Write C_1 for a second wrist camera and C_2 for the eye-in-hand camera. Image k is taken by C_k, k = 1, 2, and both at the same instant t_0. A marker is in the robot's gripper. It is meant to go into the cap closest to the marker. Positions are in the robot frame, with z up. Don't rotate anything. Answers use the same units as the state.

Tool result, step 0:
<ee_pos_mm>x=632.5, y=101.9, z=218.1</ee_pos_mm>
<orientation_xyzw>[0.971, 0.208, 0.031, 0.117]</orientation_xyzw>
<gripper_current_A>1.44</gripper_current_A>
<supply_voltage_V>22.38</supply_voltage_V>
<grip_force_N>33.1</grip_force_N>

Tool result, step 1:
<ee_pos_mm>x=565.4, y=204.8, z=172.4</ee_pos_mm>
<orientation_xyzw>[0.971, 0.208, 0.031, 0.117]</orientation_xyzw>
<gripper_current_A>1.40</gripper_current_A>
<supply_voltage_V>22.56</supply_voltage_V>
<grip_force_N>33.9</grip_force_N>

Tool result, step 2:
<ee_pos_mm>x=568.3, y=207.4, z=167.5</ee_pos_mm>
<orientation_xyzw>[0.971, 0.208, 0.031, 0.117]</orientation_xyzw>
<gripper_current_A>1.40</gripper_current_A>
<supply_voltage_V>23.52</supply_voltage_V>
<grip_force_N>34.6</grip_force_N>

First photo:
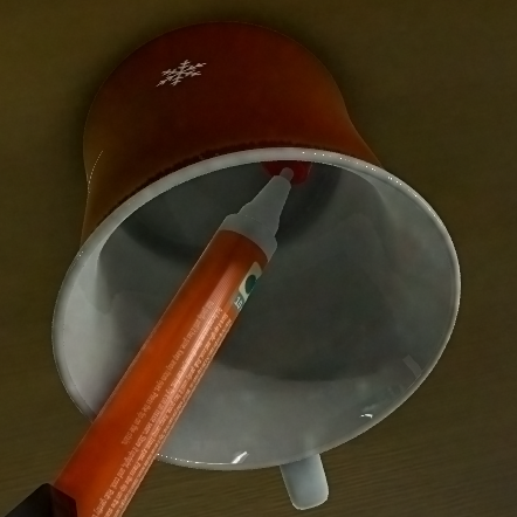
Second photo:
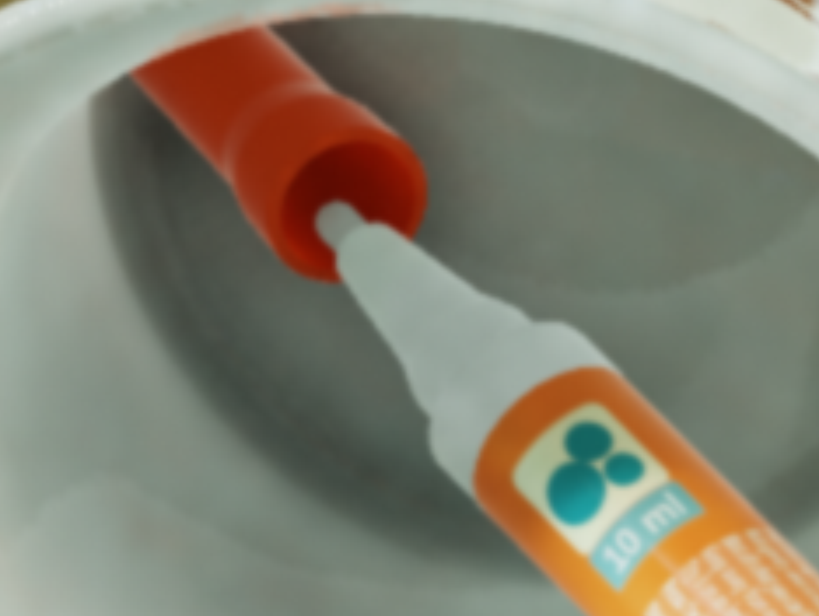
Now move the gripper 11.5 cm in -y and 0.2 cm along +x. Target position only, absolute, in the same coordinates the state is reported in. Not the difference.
x=570.3, y=92.4, z=167.5

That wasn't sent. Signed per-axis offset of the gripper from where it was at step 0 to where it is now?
x=-64.2, y=105.5, z=-50.6
